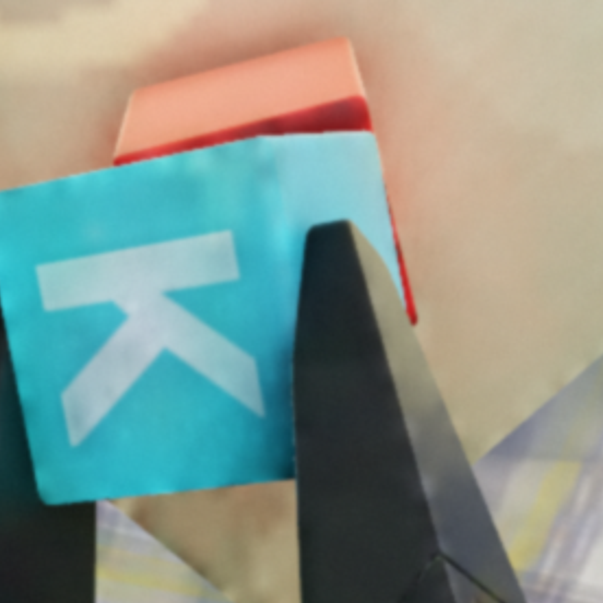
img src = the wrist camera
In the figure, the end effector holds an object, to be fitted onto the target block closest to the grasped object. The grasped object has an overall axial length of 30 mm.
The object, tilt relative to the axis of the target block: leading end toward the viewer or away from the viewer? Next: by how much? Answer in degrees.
16° away

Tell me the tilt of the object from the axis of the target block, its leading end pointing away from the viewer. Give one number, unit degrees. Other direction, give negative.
16

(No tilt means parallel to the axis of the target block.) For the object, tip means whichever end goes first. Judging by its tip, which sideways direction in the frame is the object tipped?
Right

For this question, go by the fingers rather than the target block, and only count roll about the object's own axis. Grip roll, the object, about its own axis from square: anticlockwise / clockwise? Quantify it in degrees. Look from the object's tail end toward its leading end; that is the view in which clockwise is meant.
1° clockwise

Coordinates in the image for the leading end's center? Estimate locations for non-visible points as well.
(272, 290)

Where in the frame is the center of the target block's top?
(268, 246)

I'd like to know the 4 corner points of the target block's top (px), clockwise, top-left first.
(107, 160), (364, 92), (421, 329), (180, 388)

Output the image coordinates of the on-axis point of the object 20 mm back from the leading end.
(195, 315)

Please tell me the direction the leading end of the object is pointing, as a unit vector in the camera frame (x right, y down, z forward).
[0.38, -0.14, 0.91]

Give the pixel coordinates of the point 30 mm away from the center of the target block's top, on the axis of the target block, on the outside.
(272, 357)

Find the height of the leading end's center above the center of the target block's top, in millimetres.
13.9

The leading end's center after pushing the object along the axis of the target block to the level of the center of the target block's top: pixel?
(270, 244)
